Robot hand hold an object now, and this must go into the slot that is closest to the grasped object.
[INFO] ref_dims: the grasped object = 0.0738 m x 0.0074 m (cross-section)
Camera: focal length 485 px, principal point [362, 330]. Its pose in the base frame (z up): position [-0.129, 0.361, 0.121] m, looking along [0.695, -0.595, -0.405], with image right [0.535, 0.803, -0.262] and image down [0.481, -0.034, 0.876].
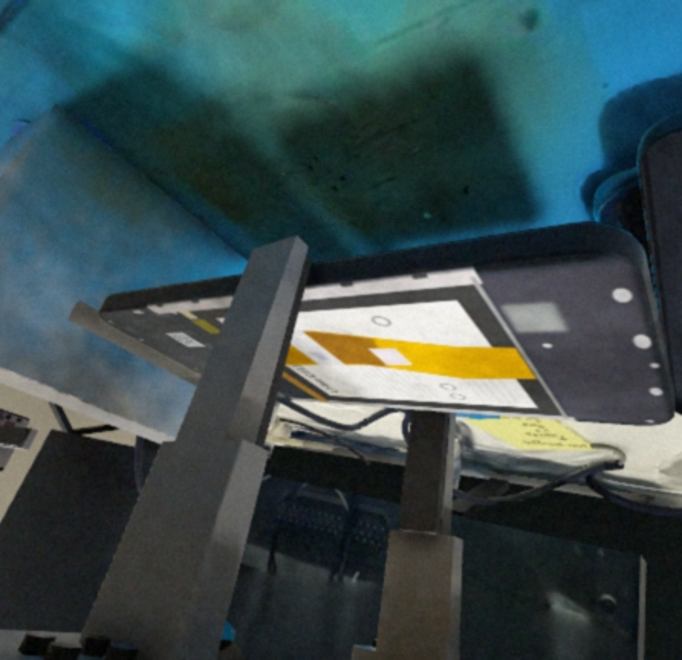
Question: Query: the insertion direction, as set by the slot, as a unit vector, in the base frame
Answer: [0.00, -1.00, 0.00]

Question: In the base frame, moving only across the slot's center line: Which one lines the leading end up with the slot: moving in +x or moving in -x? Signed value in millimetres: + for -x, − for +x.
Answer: -4.2

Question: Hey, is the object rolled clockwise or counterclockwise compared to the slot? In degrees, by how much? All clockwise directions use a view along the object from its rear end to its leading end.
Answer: clockwise, 0.2°

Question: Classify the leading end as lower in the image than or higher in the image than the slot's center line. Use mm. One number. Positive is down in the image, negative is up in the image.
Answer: -0.3

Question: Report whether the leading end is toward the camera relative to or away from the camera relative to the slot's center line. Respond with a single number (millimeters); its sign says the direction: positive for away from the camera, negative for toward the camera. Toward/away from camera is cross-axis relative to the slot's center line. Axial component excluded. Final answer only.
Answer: -4.5
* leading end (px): [178, 352]
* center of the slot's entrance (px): [155, 353]
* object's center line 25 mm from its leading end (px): [218, 352]
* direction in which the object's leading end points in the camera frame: [-0.81, 0.03, 0.59]
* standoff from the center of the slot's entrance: 24.5 mm
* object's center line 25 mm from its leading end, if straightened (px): [218, 352]
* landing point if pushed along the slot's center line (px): [145, 352]
